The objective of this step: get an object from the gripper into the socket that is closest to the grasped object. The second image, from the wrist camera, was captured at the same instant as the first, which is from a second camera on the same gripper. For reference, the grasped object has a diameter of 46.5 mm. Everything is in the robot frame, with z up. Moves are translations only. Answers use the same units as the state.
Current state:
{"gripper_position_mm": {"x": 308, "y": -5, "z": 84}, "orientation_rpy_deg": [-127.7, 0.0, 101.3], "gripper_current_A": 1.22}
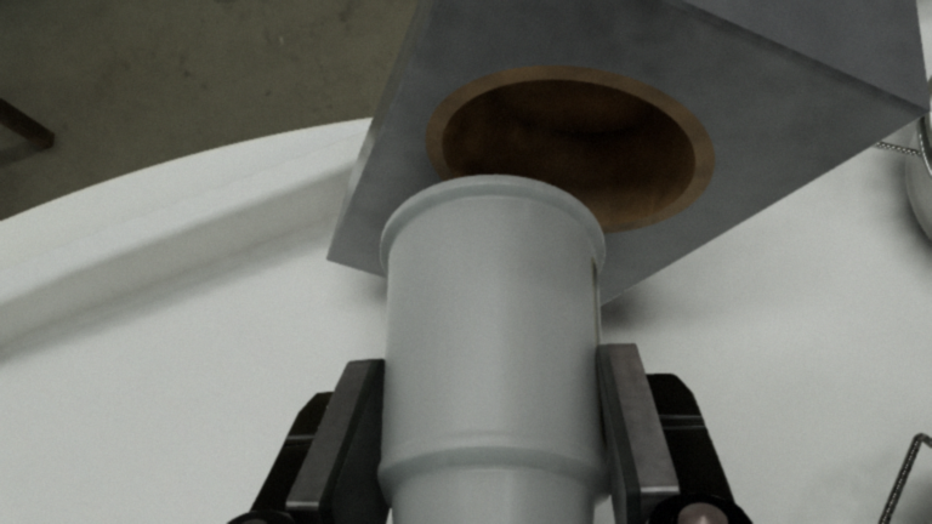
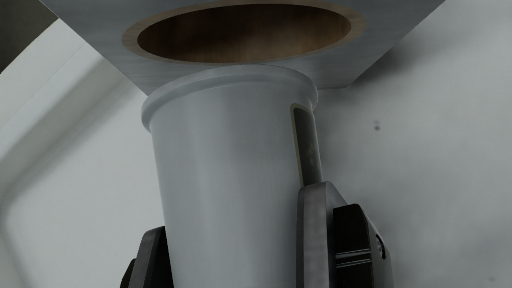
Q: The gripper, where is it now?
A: {"x": 308, "y": -5, "z": 84}
